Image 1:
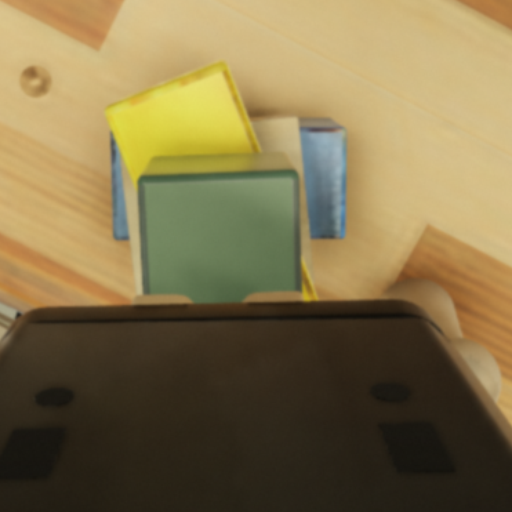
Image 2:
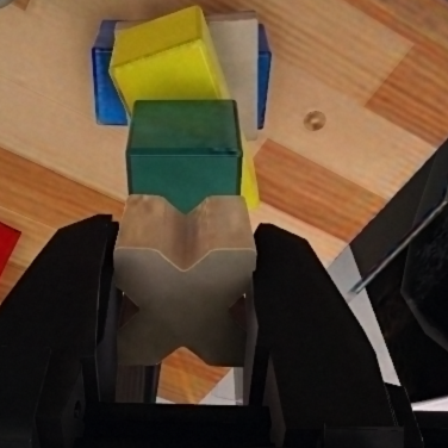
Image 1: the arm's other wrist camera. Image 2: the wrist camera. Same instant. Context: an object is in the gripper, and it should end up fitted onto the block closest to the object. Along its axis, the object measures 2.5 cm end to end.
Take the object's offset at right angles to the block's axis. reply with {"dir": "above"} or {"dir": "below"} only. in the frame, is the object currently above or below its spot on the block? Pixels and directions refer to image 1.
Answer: {"dir": "below"}

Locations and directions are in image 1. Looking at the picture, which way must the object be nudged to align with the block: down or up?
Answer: Up

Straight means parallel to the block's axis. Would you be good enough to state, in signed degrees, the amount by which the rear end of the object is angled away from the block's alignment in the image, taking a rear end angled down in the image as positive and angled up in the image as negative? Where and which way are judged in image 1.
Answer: +13.1°
